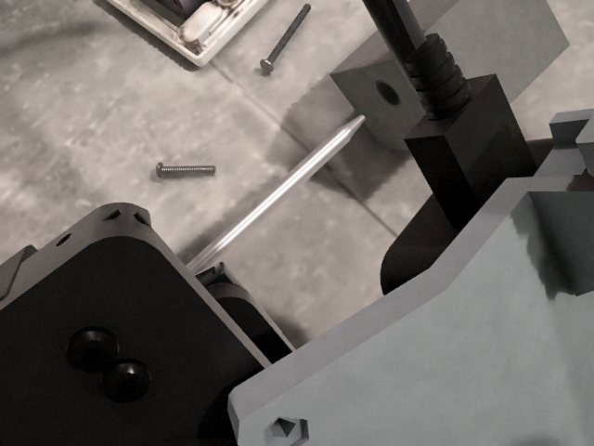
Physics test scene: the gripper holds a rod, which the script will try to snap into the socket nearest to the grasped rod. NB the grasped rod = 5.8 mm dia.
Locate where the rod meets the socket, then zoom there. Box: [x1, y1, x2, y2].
[300, 50, 420, 170]
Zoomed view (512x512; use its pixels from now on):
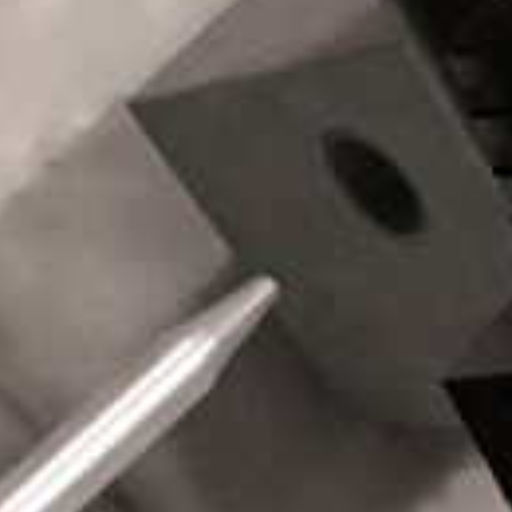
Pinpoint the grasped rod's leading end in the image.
[267, 286]
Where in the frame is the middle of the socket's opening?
[376, 186]
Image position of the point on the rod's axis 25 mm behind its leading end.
[50, 486]
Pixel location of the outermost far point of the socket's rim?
[358, 204]
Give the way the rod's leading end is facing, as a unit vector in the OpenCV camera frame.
[0.70, -0.66, 0.27]
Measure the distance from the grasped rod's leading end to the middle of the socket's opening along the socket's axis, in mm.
12.4 mm
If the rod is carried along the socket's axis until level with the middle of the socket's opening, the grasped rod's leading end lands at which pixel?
[375, 184]
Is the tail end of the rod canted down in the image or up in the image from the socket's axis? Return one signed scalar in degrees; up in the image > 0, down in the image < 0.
1
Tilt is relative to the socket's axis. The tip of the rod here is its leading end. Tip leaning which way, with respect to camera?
Away from the camera.
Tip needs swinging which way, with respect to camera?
Toward the camera.
